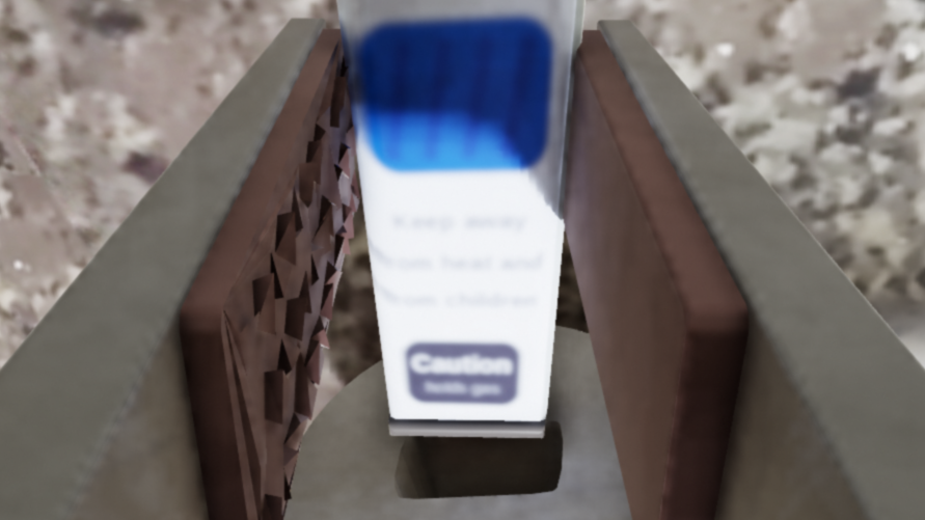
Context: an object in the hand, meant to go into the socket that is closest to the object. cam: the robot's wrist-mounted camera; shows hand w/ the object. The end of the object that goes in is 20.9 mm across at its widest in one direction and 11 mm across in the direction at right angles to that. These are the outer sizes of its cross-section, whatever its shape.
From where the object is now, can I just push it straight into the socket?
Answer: Not yet. Swing the object's tail end 12 degrees left and 3 degrees away from the camera, pivoting on its leading end. Roll it 6 degrees clockwise, as seen from its tail end. Shift the object 5.1 mm toward the camera. Then push it straight in.
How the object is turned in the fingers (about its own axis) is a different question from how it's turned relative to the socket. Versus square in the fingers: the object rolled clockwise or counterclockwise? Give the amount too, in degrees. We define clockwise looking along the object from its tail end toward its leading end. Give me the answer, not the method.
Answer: Clockwise, 2 degrees
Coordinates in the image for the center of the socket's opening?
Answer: (478, 458)
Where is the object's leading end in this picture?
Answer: (467, 409)
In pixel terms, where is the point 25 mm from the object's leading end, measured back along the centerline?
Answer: (469, 257)
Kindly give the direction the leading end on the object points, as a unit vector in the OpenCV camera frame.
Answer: [-0.03, 0.79, 0.62]
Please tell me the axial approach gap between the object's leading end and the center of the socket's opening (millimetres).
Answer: 4.1 mm
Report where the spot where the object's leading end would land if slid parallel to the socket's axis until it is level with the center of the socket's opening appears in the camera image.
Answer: (473, 430)
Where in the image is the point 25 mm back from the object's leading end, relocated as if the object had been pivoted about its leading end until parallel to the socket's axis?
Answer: (422, 260)
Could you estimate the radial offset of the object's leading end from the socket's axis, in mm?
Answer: 5.1 mm
